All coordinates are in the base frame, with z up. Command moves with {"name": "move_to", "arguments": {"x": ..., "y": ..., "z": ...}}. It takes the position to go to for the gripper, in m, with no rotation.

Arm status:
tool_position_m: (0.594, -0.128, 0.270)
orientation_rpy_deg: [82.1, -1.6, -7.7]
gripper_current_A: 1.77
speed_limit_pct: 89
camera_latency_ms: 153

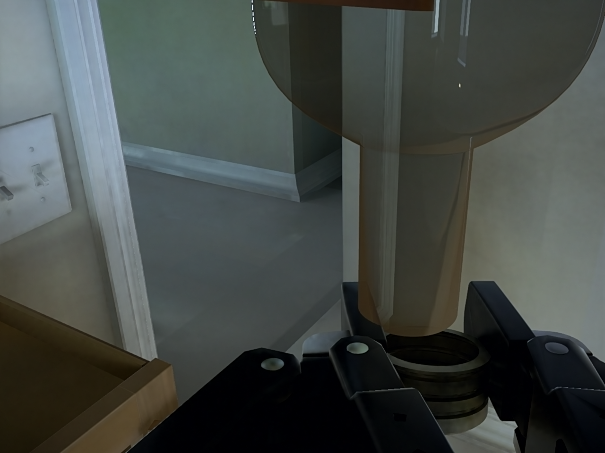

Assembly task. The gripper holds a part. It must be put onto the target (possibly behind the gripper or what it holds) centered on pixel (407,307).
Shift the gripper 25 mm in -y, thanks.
{"name": "move_to", "arguments": {"x": 0.594, "y": -0.153, "z": 0.270}}

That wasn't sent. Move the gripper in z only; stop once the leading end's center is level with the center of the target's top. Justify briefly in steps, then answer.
Now at (0.594, -0.128, 0.270)
Move by (0.000, 0.000, -0.011)
x: 0.594 + 0.000 = 0.594
y: -0.128 + 0.000 = -0.128
z: 0.270 - 0.011 = 0.259
Answer: {"name": "move_to", "arguments": {"x": 0.594, "y": -0.128, "z": 0.259}}
